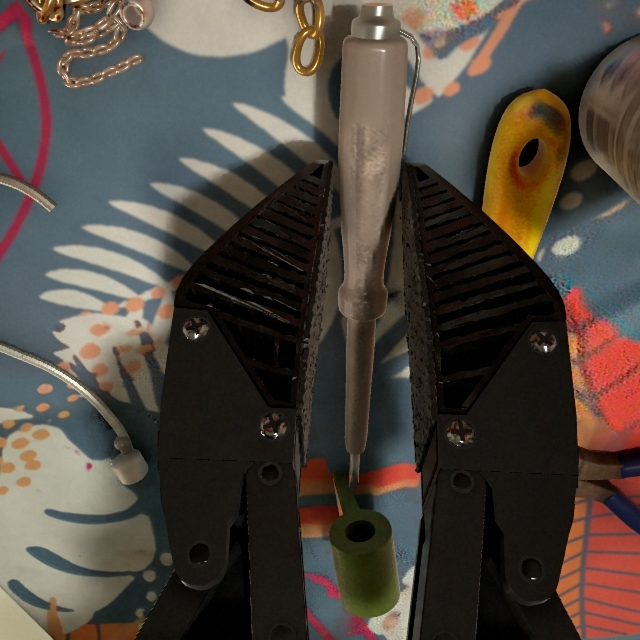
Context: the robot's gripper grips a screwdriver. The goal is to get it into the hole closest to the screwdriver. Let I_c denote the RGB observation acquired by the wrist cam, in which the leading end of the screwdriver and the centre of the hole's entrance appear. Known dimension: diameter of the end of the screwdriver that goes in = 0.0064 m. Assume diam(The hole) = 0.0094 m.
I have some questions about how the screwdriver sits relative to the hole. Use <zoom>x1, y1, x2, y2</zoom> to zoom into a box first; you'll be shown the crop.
<zoom>280, 400, 450, 570</zoom>
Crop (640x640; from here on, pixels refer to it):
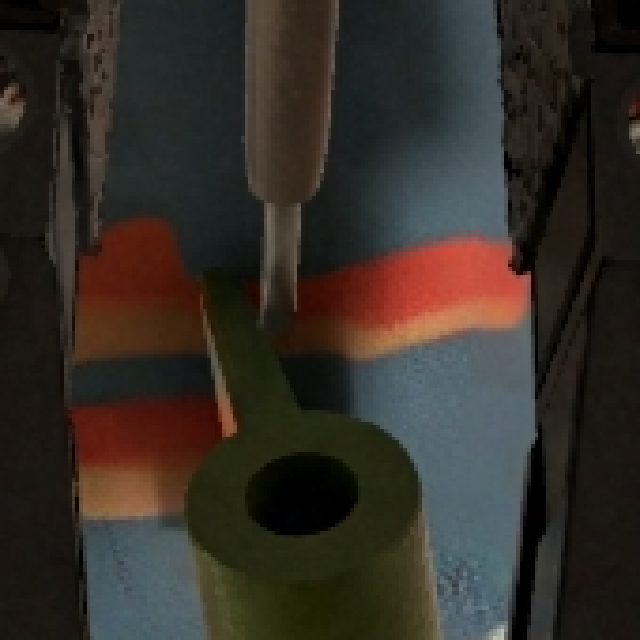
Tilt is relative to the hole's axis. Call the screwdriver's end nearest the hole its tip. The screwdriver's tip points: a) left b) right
a
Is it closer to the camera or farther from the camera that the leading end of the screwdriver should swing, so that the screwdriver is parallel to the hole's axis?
closer
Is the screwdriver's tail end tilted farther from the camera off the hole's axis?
no
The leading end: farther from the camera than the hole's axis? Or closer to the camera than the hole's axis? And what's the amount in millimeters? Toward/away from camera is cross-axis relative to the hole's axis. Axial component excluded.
farther, 1.7 mm
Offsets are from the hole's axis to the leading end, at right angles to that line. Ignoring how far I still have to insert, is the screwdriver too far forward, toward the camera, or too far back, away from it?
It's too far back.
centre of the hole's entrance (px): (301, 493)
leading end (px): (276, 331)
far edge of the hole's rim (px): (295, 453)
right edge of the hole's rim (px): (358, 484)
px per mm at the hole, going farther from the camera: 8.8
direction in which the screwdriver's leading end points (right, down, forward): [-0.01, 0.87, 0.49]
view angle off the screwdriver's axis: 47.5°
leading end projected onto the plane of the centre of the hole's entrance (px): (300, 478)
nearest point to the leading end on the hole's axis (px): (277, 346)
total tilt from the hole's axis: 9.5°
